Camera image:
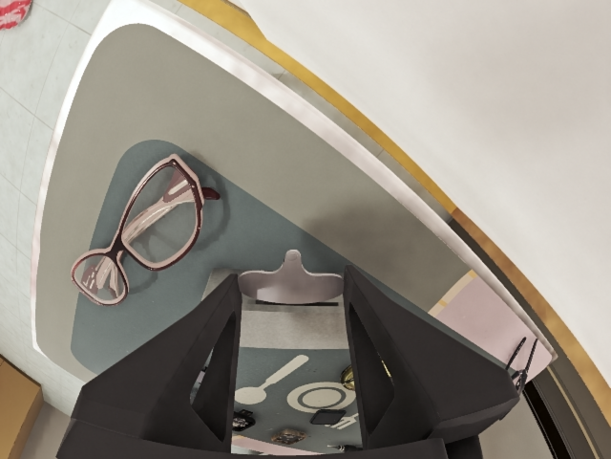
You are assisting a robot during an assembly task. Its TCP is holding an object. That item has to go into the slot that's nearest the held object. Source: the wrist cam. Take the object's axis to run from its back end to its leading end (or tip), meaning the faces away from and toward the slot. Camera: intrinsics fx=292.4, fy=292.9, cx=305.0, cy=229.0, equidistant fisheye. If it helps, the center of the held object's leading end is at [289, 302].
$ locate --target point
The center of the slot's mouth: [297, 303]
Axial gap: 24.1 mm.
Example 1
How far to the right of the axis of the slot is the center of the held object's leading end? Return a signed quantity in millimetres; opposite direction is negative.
-3.7
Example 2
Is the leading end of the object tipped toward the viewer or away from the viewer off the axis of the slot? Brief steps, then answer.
Leading end at [289, 302]
20 mm back along its center line: [292, 266]
If it were straight, that would be at [291, 264]
The difference has a component of 1.7 px toward the viewer
At about 1.56 px/mm, that's 1.7 / 1.56 = 1.1 mm
Its back end leans asin(1.1 / 20) = 3° that way, so its leading end points away from the viewer
=> away
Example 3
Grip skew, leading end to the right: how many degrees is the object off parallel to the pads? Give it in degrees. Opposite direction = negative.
-5
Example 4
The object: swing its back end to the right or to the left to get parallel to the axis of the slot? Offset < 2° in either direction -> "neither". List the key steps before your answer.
Leading end at [289, 302]
20 mm back along its center line: [292, 266]
If it were straight, that would be at [291, 264]
The difference has a component of 0.9 px to the right
At about 2.66 px/mm, that's 0.9 / 2.66 = 0.3 mm
Its back end leans asin(0.3 / 20) = 1° that way, so its leading end points to the left
=> neither
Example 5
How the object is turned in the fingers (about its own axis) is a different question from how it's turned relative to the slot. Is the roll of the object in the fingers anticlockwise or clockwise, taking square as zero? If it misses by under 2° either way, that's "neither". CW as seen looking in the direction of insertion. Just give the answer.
neither
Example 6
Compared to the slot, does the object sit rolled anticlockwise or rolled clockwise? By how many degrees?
1° anticlockwise
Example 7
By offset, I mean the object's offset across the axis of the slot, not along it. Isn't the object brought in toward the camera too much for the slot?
Yes
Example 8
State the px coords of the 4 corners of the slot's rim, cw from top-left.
[255, 300], [338, 302], [339, 306], [254, 304]
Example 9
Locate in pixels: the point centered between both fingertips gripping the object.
[291, 281]
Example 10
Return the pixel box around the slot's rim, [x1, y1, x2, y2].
[254, 300, 339, 306]
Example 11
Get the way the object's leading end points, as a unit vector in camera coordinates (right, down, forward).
[-0.09, 0.84, 0.53]
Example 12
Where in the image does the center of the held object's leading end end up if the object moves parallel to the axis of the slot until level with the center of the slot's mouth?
[287, 339]
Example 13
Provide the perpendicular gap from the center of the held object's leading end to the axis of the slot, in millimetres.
25.4
